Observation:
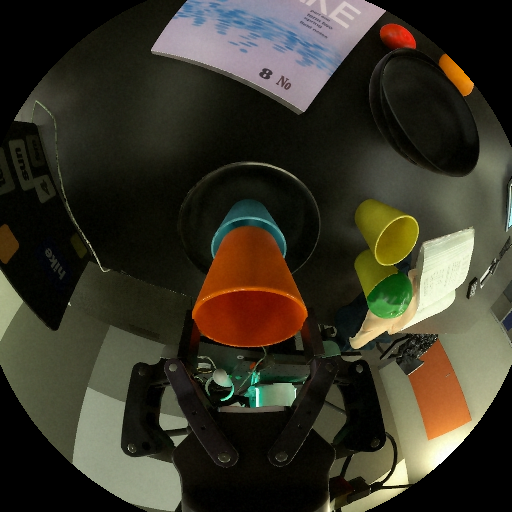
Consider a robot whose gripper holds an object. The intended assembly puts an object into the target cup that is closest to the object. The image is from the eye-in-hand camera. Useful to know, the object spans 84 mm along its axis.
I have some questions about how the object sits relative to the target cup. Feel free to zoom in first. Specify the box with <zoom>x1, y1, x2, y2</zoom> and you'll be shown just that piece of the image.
<zoom>180, 130, 360, 310</zoom>
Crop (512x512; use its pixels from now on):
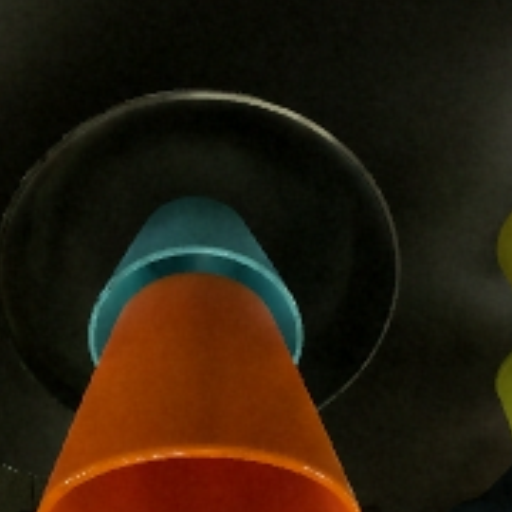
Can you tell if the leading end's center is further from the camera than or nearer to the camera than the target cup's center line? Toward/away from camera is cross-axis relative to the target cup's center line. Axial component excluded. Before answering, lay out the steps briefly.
Leading end at (195, 338), target cup at (195, 346)
Gap along the axis ≈ 6.1 mm
Pushed straight in, it lands at (195, 328)
Its miss has a component of 17.6 px nearer to the camera
Scale that way ≈ 2.32 px/mm
Offset = 17.6 / 2.32 = 7.6 mm
Answer: Nearer
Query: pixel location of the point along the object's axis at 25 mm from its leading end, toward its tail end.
(196, 387)
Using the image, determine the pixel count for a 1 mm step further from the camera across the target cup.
2.3
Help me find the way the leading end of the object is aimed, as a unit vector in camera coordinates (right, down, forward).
[-0.04, -0.64, 0.77]
